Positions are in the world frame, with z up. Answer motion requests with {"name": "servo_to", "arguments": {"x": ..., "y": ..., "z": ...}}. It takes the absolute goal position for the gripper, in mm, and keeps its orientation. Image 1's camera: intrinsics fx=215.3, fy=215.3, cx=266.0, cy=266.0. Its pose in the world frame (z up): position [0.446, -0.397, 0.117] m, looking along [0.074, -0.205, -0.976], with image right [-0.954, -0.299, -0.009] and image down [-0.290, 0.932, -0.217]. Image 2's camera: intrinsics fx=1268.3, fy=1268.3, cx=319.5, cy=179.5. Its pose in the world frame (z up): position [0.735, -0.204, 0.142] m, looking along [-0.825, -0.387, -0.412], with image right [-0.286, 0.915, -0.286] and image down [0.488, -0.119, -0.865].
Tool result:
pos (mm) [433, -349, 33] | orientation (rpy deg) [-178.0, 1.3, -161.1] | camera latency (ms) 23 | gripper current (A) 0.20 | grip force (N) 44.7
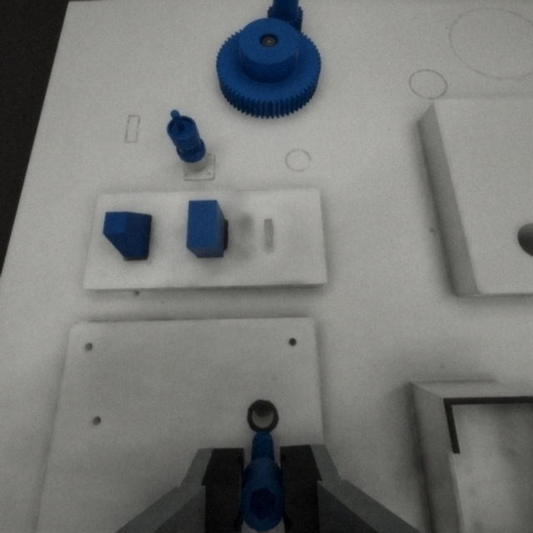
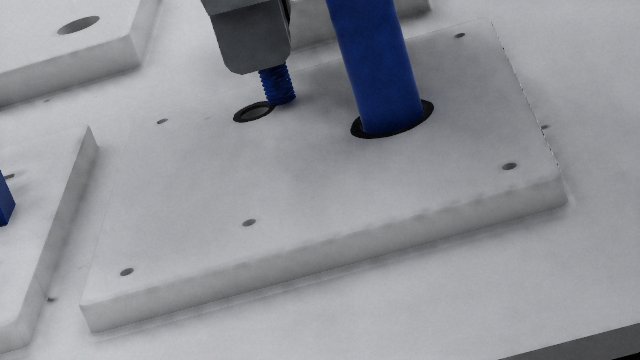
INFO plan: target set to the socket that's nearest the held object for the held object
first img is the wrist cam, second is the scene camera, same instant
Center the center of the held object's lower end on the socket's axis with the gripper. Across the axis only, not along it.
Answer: {"name": "servo_to", "arguments": {"x": 436, "y": -357, "z": 33}}
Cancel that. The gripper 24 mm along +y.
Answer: {"name": "servo_to", "arguments": {"x": 433, "y": -325, "z": 33}}
